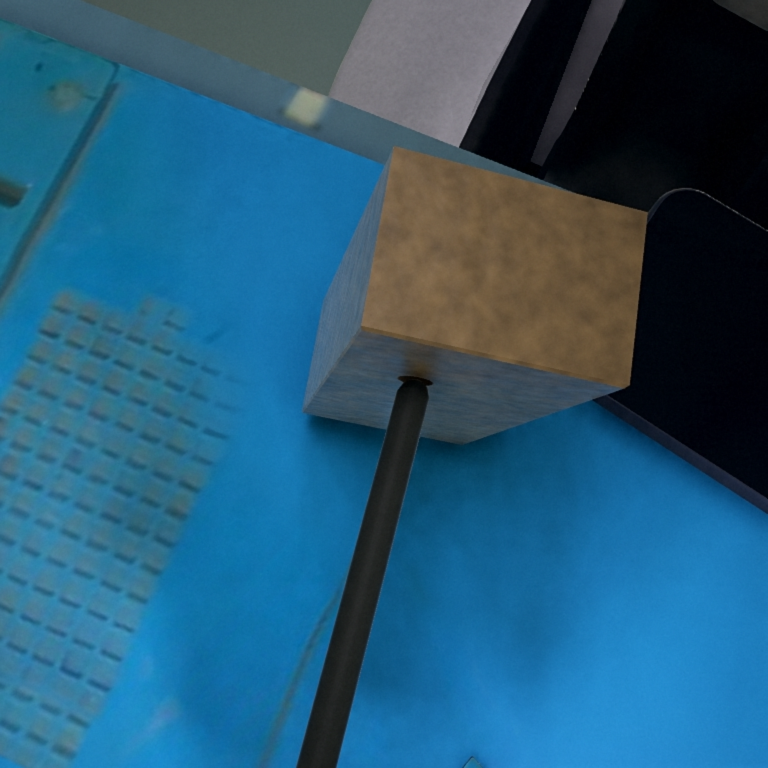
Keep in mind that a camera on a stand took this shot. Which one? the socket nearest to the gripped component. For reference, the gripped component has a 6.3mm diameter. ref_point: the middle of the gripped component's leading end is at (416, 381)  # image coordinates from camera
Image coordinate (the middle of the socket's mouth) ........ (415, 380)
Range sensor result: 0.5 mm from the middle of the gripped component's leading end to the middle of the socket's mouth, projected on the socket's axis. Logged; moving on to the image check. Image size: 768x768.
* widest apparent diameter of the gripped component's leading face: 27 px
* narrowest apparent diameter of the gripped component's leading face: 10 px
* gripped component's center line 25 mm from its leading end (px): (384, 504)
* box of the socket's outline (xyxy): [397, 375, 433, 385]
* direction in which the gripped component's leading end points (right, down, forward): [0.25, -0.90, 0.37]
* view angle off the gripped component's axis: 68 degrees
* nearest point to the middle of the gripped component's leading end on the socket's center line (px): (414, 383)
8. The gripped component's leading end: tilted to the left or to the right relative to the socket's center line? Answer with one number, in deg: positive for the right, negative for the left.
5
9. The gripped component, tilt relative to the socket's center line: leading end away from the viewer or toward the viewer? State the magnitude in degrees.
10 degrees away
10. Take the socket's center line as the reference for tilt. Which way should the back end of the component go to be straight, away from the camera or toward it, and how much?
Away from the camera, 10 degrees.
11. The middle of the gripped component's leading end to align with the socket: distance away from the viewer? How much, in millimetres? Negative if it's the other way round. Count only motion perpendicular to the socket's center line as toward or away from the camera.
2.3
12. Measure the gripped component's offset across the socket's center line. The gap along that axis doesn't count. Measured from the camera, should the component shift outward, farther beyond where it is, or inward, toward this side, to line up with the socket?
Outward
